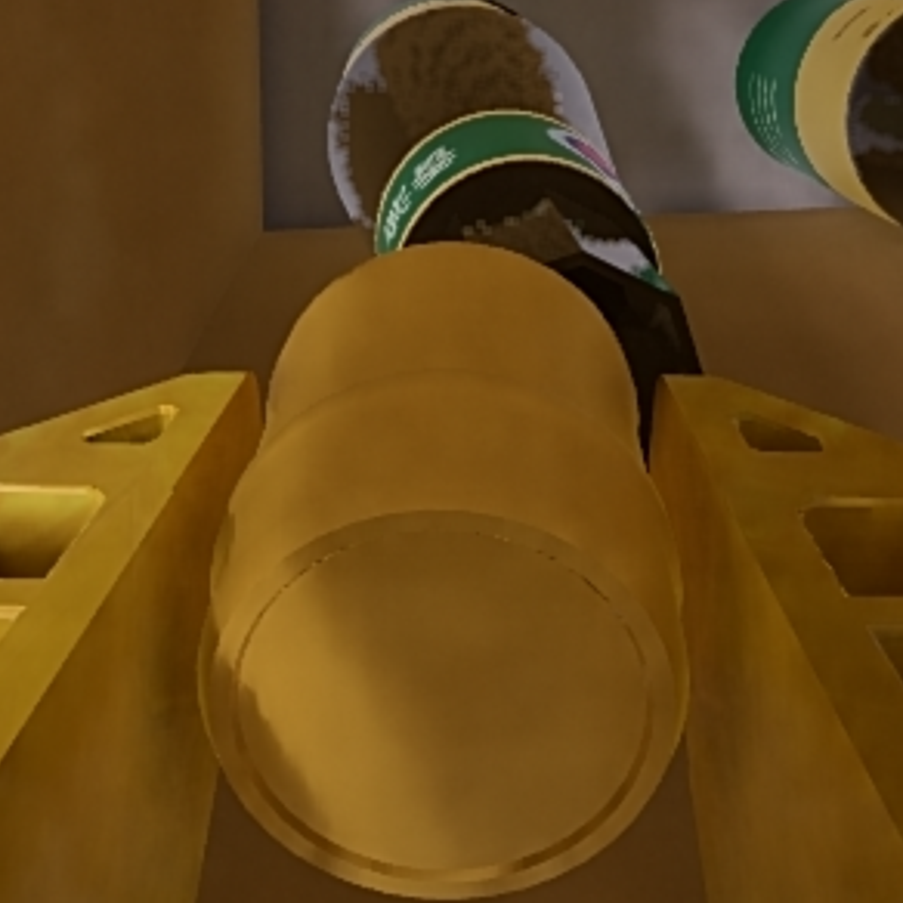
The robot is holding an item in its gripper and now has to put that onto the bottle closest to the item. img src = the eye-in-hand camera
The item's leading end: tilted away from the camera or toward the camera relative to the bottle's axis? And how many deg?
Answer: 8 deg toward
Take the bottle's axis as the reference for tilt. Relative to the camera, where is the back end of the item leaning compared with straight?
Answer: Away from the camera
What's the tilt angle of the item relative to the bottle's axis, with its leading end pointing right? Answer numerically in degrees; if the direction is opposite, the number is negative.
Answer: +7
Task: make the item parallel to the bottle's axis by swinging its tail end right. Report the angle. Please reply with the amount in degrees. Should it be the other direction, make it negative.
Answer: +7
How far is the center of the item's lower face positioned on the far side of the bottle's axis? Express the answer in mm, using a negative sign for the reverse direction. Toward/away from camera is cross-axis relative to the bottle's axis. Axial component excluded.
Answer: -4
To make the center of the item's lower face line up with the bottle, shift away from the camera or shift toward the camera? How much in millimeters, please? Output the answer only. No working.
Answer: 4 mm away
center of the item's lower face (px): (452, 408)
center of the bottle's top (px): (569, 393)
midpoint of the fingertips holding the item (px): (449, 419)
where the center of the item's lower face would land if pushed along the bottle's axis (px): (450, 391)
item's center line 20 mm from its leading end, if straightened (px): (469, 517)
